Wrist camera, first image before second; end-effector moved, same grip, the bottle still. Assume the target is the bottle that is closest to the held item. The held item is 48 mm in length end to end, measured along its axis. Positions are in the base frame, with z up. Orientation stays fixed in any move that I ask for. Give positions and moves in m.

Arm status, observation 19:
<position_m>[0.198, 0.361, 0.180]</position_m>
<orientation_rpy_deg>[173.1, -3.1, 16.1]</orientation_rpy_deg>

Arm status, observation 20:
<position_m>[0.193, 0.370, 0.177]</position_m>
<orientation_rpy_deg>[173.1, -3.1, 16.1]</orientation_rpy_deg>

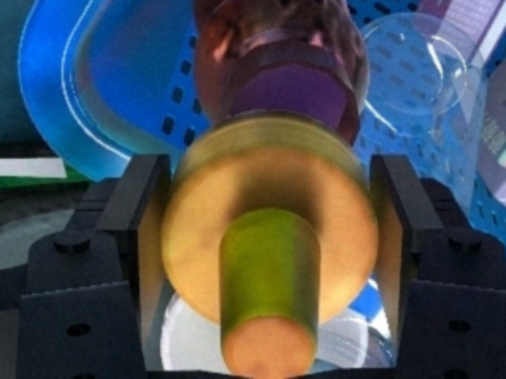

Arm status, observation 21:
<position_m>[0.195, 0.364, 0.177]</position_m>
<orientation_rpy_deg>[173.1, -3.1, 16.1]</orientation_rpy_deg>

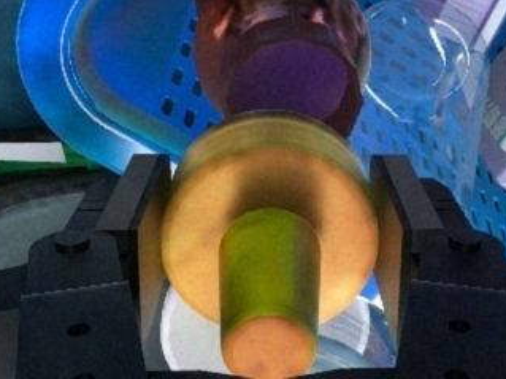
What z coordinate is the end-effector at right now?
0.177 m

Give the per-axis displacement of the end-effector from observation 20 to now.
[0.002, -0.006, 0.000]

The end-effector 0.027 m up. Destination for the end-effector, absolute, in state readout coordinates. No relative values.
[0.195, 0.364, 0.204]

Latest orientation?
[173.1, -3.1, 16.1]
